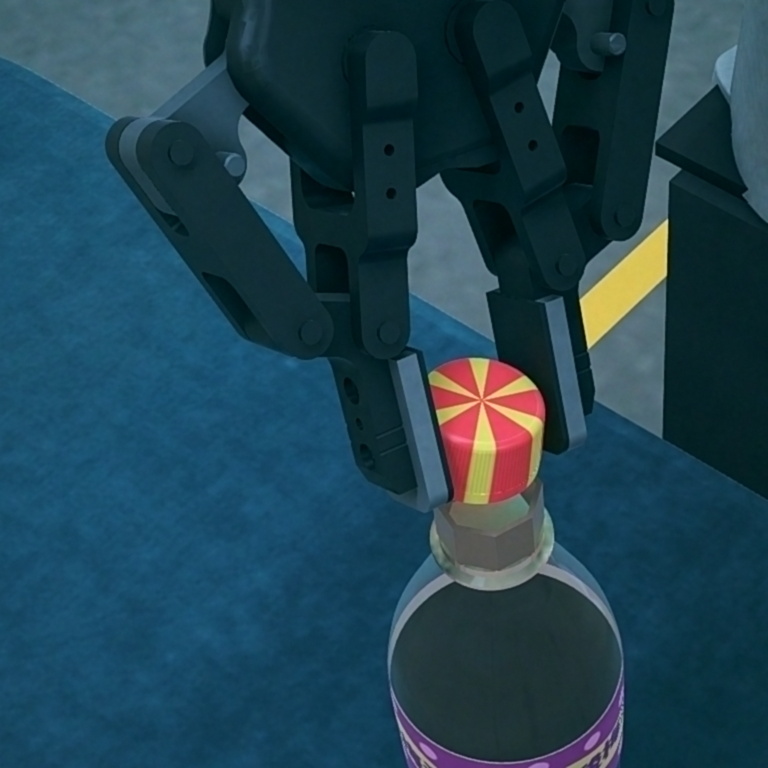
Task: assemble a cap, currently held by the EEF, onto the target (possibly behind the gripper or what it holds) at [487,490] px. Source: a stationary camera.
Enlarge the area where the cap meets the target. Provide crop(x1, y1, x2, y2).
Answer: crop(350, 330, 600, 580)
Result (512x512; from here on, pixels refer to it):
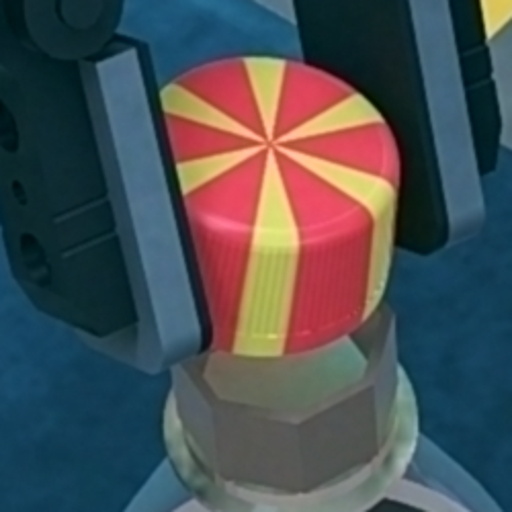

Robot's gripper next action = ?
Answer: Swing the cap's rear end 11.3° left and 5.1° towards the camera, pivoting on its bottom. Shift the cap 2.5 mm right and 5.3 mm towards the camera. Then guide it straight on.

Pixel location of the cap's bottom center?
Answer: (250,252)

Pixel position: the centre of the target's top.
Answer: (280,329)

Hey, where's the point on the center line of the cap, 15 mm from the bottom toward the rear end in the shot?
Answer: (267,162)

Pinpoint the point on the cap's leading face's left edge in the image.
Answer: (112,249)

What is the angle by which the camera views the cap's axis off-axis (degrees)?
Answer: 42.7°

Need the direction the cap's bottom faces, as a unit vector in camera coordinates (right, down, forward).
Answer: [-0.09, 0.70, 0.71]

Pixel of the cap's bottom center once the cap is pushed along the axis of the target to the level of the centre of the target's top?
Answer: (255,294)

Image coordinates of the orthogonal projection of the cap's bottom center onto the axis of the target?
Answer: (276,287)
